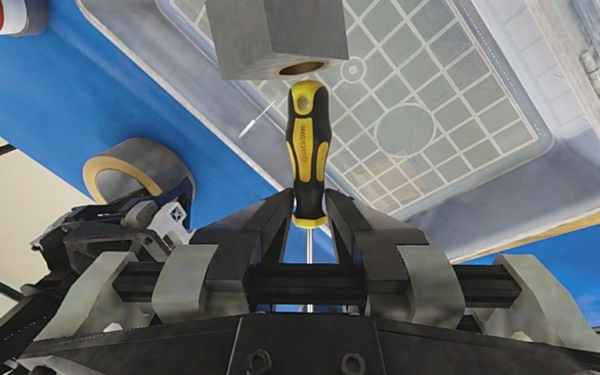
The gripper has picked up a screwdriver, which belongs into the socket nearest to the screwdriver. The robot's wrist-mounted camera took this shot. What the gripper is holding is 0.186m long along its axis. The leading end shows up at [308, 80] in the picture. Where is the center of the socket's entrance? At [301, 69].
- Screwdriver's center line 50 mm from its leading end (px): [308, 166]
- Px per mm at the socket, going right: 1.8
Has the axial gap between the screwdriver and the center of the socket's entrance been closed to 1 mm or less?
No
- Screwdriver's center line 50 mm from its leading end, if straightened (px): [321, 165]
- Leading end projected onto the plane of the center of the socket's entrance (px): [306, 67]
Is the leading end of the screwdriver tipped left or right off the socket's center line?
Right
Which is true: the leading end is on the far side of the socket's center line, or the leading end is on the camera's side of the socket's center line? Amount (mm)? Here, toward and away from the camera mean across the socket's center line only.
Hard to tell from this view: probably between 2 mm to the camera's side and 9 mm to the far side. A closer look or another angle would help.
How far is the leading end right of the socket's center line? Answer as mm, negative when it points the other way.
3
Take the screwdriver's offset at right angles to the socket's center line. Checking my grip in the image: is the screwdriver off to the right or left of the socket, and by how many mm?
Right, 3 mm
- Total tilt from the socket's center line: 9°
